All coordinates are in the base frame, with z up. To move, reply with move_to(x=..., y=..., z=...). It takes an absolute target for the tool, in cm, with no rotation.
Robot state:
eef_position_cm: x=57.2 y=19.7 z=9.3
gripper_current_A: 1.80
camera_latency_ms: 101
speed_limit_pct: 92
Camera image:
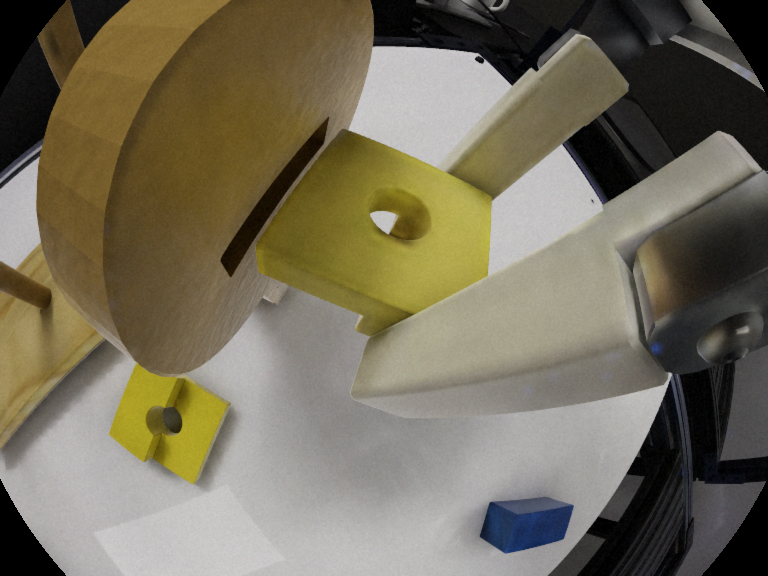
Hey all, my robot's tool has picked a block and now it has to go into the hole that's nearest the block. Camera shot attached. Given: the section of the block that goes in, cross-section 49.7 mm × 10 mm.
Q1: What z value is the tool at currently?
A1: 9.3 cm
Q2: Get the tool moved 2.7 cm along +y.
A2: move_to(x=57.2, y=22.4, z=9.3)
